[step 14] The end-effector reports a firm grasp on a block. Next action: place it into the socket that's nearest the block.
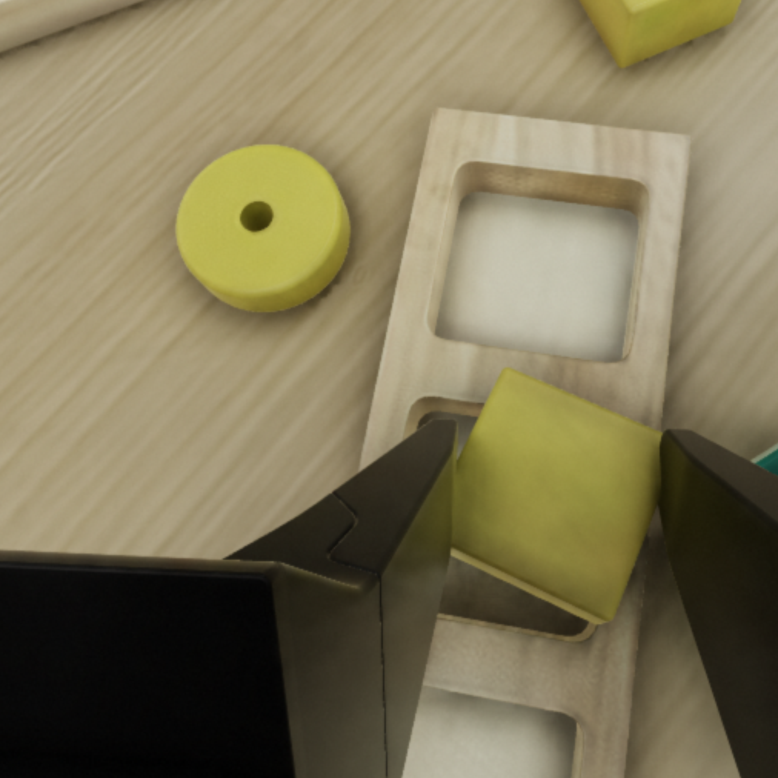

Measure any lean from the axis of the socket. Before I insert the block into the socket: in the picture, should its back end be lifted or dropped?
Dropped

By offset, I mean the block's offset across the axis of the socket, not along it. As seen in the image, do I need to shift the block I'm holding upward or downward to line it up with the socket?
downward

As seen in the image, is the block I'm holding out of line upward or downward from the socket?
upward

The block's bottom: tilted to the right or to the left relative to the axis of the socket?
left

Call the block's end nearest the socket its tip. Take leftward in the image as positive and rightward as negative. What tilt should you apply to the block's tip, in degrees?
-3°

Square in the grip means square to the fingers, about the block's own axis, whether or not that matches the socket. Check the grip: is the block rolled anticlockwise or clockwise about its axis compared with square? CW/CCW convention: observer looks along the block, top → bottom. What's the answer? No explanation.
clockwise

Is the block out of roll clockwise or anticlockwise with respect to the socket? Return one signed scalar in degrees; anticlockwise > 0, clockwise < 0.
-15

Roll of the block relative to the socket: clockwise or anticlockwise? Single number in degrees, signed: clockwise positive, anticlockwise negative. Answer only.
15
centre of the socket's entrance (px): [498, 513]
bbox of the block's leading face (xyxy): [424, 387, 665, 627]
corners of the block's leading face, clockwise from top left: [501, 387], [665, 458], [599, 627], [424, 543]
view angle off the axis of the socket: 6 degrees
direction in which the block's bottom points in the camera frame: [0.00, 0.34, 0.94]
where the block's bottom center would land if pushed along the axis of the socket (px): [546, 503]
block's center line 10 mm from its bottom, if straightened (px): [550, 492]
